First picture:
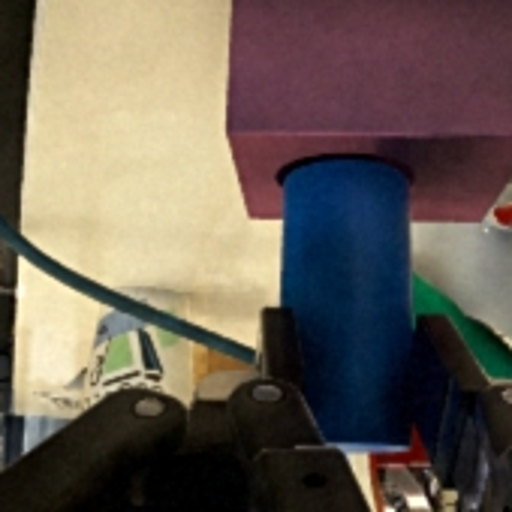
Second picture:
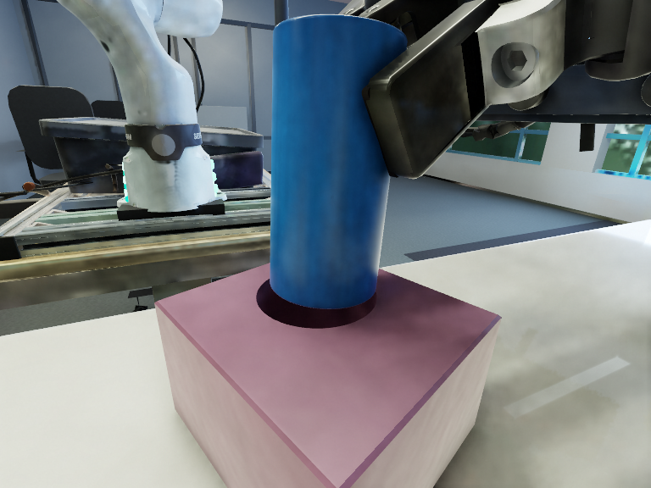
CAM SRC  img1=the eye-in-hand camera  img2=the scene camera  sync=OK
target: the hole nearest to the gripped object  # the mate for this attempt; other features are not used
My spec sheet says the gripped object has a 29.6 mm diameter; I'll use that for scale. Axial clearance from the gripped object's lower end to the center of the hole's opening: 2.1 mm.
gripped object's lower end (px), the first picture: (346, 184)
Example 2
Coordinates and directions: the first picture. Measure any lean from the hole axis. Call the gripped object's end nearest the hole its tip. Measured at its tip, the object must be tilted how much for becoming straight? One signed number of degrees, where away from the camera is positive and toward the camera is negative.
-4°
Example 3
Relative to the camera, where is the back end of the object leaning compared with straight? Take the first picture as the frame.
Toward the camera
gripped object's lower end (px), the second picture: (322, 283)
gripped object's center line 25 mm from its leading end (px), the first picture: (346, 288)
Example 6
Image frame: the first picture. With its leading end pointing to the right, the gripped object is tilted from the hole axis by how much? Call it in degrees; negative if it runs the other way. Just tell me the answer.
0
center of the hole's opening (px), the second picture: (316, 292)
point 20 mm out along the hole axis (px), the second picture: (317, 224)
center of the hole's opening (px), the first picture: (345, 179)
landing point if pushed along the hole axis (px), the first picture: (346, 175)
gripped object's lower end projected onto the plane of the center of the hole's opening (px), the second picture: (322, 290)
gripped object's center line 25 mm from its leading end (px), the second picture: (329, 195)
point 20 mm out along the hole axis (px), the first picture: (345, 261)
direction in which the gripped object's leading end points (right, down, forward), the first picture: [0.06, -0.94, 0.32]
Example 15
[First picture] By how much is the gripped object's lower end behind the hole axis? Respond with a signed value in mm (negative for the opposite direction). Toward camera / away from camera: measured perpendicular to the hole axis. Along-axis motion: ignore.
-2.2
